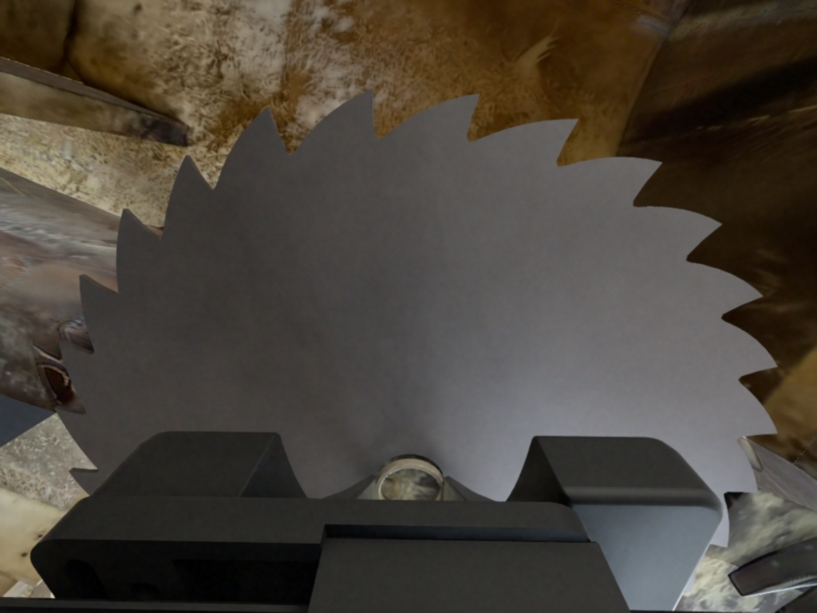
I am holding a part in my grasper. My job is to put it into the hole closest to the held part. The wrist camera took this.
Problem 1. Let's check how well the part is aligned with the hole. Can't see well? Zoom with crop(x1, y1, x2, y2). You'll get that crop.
crop(340, 420, 490, 570)
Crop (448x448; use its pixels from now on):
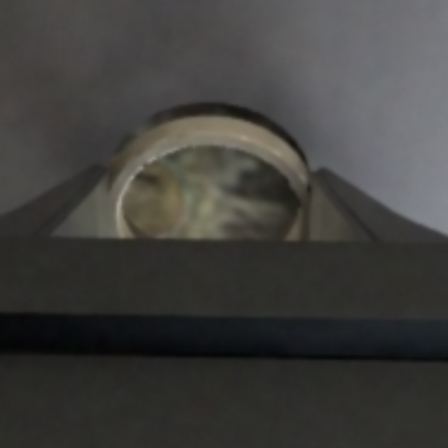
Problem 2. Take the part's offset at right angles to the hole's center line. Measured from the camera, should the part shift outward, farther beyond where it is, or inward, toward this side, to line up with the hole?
Outward
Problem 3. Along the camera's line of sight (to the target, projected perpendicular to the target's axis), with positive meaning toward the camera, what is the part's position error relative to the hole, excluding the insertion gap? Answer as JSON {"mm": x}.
{"mm": 2}
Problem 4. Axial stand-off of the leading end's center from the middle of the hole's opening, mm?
5 mm
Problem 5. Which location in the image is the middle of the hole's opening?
(209, 185)
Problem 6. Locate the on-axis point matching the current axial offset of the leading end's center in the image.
(208, 212)
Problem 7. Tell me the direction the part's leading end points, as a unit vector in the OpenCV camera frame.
[0.02, -0.31, 0.95]
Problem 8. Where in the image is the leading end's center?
(209, 201)
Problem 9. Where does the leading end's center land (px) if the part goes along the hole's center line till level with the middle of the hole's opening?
(210, 175)
